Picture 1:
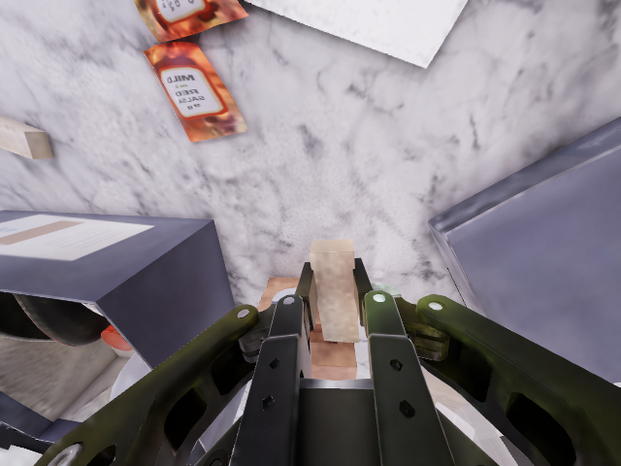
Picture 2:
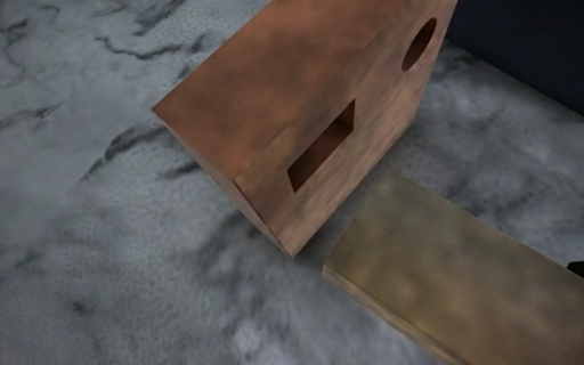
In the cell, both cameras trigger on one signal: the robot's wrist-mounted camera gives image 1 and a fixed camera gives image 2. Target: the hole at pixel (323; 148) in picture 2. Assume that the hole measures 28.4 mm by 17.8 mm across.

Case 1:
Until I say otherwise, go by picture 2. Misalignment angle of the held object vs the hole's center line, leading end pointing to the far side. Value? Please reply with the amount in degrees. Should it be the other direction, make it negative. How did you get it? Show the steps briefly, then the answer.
If it were straight, the held object would be seen about 82° from end-on
It's seen about 86° from end-on
Its tail end leans 86 - 82 = 4° to the far side, so its leading end points to the near side
Answer: -4
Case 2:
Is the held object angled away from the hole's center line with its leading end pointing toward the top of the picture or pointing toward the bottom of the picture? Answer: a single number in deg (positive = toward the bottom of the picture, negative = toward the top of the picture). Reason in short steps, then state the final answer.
Leading end at (353, 222)
30 mm back along its center line: (484, 306)
If it were straight, that would be at (477, 321)
The difference has a component of 15.0 px toward the top of the picture
At about 5.15 px/mm, that's 15.0 / 5.15 = 2.9 mm
Its tail end leans asin(2.9 / 30) = 6° that way, so its leading end points toward the bottom of the picture
Answer: 6
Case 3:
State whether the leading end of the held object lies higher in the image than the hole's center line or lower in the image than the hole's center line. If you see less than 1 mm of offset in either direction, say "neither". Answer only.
lower
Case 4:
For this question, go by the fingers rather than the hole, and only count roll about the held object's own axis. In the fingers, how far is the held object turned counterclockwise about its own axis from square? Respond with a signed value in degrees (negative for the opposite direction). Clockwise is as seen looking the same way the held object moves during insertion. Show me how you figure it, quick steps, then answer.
Across its leading end, its midline runs from (321, 269) to (382, 180)
Square in the fingers, that would run from (321, 270) to (383, 178)
So it's rolled about 5° clockwise
Answer: -5
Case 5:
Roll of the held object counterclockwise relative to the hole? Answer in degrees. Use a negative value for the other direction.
-5
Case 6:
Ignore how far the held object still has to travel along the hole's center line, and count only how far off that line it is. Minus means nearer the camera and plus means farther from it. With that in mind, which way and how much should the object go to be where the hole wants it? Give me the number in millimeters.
+18.6 mm
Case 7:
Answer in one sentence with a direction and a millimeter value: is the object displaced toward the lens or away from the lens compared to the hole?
It is displaced 18.6 mm toward the lens.
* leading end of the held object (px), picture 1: (341, 332)
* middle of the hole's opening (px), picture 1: (321, 332)
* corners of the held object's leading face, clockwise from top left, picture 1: (325, 323), (358, 325), (359, 343), (323, 341)
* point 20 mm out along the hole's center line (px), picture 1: (321, 317)
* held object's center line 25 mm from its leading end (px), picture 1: (338, 308)
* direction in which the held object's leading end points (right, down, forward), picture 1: [0.15, 0.90, 0.41]
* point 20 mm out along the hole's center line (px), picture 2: (379, 189)
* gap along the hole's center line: 22.7 mm
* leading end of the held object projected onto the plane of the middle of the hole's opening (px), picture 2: (279, 164)
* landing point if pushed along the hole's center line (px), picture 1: (340, 350)
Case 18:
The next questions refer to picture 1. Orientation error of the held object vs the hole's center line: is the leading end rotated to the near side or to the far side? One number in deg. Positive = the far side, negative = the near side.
-2
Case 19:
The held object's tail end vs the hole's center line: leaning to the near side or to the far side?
far side
